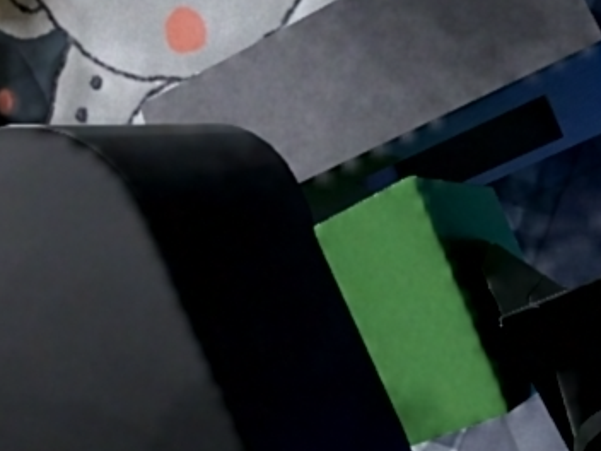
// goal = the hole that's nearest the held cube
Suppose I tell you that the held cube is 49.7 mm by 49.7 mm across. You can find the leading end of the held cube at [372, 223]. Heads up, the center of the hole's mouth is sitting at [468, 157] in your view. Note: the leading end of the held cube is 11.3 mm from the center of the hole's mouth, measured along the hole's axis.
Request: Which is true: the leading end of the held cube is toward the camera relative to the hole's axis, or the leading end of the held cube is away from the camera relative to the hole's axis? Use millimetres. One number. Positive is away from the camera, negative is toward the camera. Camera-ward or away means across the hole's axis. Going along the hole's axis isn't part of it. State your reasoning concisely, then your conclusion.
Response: Leading end at [372, 223], hole at [468, 157]
Gap along the axis ≈ 11.3 mm
Pushed straight in, it lands at [357, 183]
Its miss has a component of 17.9 px toward the camera
Scale that way ≈ 0.94 px/mm
Offset = 17.9 / 0.94 = 19.0 mm
Answer: -19.0
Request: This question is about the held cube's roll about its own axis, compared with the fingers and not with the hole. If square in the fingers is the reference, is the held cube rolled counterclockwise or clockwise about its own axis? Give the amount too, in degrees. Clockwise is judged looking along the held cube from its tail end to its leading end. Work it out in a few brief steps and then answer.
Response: Across its leading end, its midline runs from [296, 262] to [457, 180]
Square in the fingers, that would run from [286, 262] to [463, 182]
So it's rolled about 12° counterclockwise
Answer: 12° counterclockwise
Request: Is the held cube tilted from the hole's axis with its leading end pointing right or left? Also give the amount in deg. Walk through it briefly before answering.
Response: Leading end at [372, 223]
30 mm back along its center line: [417, 339]
If it were straight, that would be at [416, 340]
The difference has a component of 1.4 px right
At about 4.19 px/mm, that's 1.4 / 4.19 = 0.3 mm
Its tail end leans asin(0.3 / 30) = 1° that way, so its leading end points left
Answer: 1° left
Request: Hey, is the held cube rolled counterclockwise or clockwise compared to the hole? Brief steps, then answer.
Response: Across its leading end, its midline runs from [296, 262] to [457, 180]
Matched to the hole, that would run from [287, 262] to [462, 182]
So it's rolled about 11° counterclockwise
Answer: counterclockwise
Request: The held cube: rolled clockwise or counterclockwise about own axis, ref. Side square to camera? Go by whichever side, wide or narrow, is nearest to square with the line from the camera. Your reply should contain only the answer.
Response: counterclockwise
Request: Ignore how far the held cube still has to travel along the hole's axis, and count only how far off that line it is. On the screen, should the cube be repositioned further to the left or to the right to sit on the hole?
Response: It should be repositioned further to the right.
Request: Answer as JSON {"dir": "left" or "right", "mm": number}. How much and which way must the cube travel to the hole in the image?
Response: {"dir": "right", "mm": 29.6}
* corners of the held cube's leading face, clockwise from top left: [236, 267], [410, 174], [492, 185], [345, 258]
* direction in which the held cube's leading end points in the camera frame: [-0.35, -0.89, 0.28]
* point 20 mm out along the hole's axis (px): [496, 224]
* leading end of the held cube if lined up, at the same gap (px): [483, 194]
